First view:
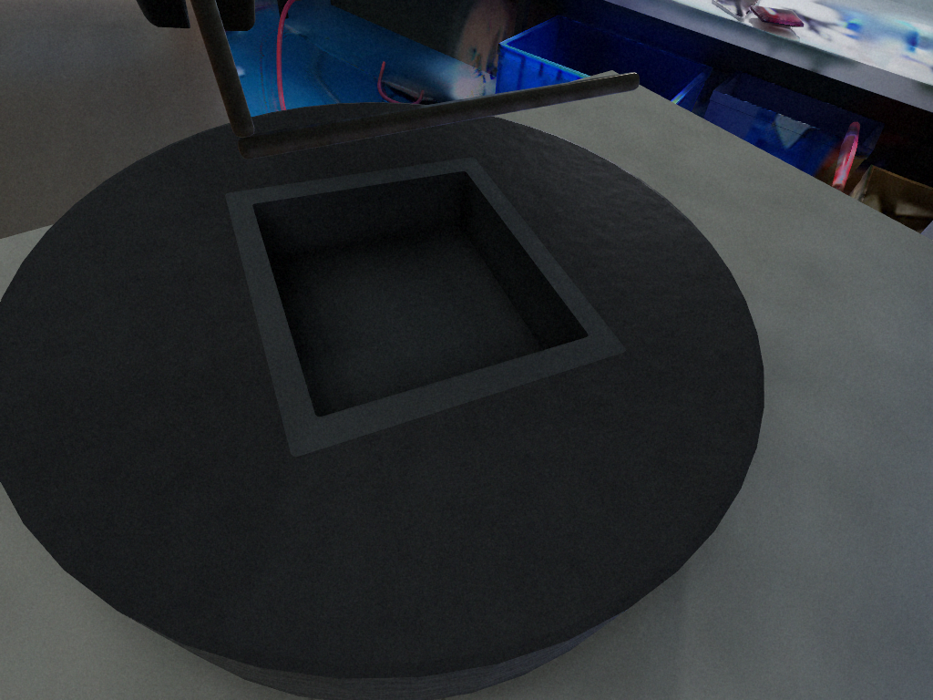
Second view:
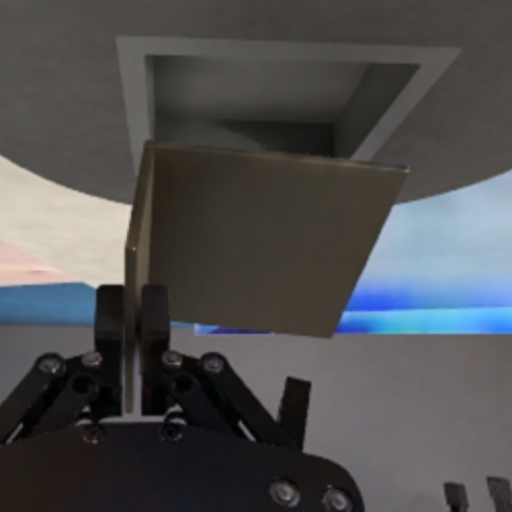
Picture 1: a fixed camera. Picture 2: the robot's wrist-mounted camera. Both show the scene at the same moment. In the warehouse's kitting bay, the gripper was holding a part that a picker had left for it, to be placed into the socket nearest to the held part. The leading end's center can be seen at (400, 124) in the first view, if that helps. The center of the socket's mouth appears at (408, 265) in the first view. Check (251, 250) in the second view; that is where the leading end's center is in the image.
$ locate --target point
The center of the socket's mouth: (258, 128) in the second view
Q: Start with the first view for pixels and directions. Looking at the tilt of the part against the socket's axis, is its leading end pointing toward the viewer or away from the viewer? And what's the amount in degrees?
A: 25° toward
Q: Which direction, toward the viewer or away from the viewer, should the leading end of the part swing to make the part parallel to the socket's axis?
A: away
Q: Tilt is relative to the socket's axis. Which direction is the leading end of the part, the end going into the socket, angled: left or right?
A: right
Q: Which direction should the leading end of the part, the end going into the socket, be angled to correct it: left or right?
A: left
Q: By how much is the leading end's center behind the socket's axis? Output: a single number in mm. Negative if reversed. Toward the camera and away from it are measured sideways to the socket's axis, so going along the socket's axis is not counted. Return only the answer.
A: 0
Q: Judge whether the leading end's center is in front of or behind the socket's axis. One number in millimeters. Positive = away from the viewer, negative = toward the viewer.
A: 0
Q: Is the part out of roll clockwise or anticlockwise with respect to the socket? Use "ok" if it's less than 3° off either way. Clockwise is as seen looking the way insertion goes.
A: ok
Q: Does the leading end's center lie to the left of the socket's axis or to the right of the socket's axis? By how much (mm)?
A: 2 mm left
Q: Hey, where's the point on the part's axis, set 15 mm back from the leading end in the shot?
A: (386, 49)
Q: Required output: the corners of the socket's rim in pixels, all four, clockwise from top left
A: (251, 204), (465, 170), (589, 336), (316, 418)
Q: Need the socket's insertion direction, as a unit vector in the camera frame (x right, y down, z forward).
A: [-0.10, 0.63, 0.77]
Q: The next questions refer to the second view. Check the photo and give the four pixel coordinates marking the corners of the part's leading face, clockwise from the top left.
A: (144, 137), (408, 163), (331, 333), (139, 312)
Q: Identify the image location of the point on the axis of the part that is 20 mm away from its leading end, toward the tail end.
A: (252, 301)
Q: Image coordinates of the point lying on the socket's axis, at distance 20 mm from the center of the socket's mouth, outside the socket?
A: (258, 184)
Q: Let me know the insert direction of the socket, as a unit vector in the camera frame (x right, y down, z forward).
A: [0.05, -0.96, 0.28]
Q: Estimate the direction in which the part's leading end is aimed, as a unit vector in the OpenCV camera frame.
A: [0.10, -0.72, 0.69]
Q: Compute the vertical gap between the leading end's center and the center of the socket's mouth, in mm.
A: 42
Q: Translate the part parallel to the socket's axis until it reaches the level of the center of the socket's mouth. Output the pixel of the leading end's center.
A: (252, 127)
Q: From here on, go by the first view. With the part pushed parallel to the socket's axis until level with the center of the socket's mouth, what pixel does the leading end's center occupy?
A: (400, 265)
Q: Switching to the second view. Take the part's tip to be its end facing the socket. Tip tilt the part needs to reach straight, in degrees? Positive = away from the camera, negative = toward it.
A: -28°
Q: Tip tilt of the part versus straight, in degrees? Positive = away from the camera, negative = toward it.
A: +28°
